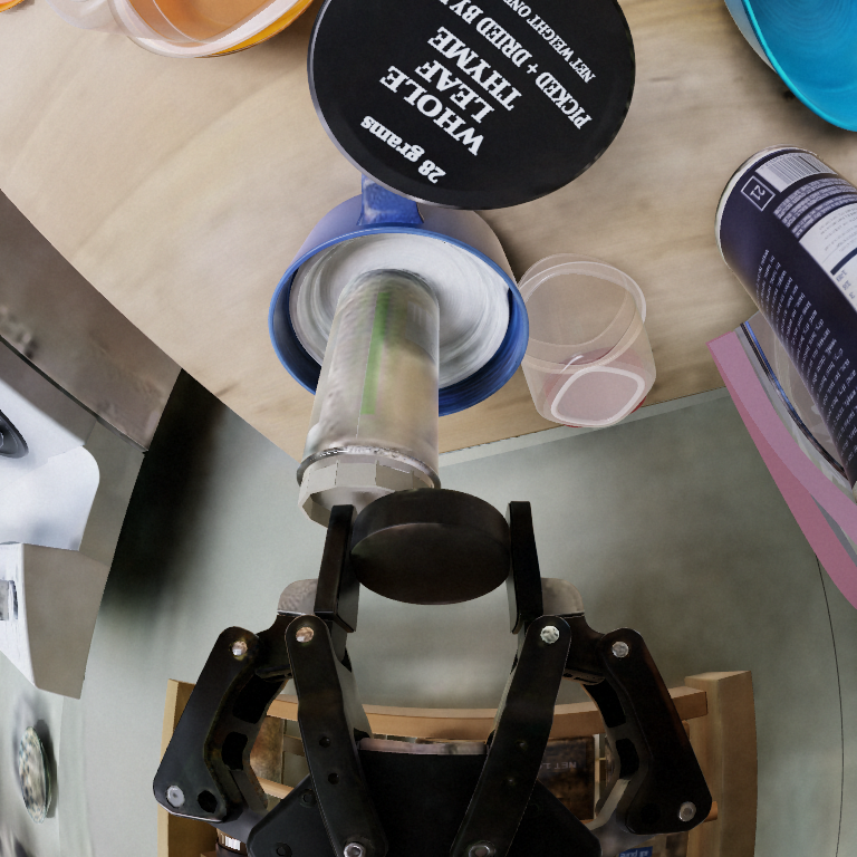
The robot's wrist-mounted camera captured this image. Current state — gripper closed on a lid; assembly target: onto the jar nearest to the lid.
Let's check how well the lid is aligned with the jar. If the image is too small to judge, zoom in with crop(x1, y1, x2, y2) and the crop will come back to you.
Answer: crop(150, 250, 630, 730)
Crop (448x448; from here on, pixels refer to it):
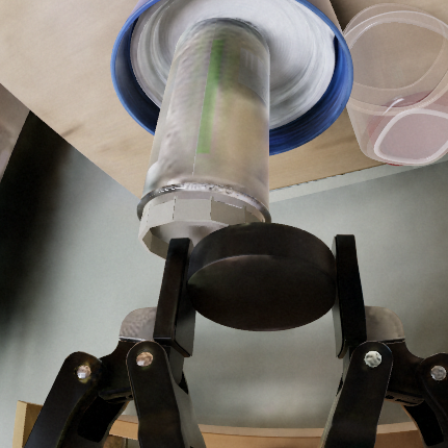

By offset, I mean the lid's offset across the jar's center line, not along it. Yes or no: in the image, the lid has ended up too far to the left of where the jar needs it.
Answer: No

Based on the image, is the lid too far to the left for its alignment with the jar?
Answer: No

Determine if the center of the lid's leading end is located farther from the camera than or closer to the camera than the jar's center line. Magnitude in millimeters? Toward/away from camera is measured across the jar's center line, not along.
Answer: 1.3 mm farther

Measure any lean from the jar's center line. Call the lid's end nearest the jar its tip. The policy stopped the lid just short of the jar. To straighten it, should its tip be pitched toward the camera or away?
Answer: Its tip should be pitched toward the camera.

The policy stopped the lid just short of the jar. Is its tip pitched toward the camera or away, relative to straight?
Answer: Its tip is pitched away from the camera.

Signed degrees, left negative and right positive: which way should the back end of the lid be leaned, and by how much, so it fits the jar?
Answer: +1.7°

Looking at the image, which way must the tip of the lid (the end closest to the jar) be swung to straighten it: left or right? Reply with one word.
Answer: left

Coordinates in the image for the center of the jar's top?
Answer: (200, 247)

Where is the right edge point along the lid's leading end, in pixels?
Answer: (333, 272)

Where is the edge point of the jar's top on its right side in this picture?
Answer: (264, 250)

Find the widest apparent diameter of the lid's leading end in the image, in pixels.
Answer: 146

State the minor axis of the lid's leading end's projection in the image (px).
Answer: 83

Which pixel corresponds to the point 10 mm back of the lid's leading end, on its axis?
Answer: (261, 294)

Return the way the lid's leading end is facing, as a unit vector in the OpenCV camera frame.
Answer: [0.02, -0.65, 0.76]

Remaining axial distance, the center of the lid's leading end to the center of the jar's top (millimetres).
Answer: 6.5 mm

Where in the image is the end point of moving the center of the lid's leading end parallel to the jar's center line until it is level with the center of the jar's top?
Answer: (262, 252)

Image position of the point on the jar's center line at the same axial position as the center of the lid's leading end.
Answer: (199, 265)

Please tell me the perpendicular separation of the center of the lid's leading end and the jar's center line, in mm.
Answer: 21.5
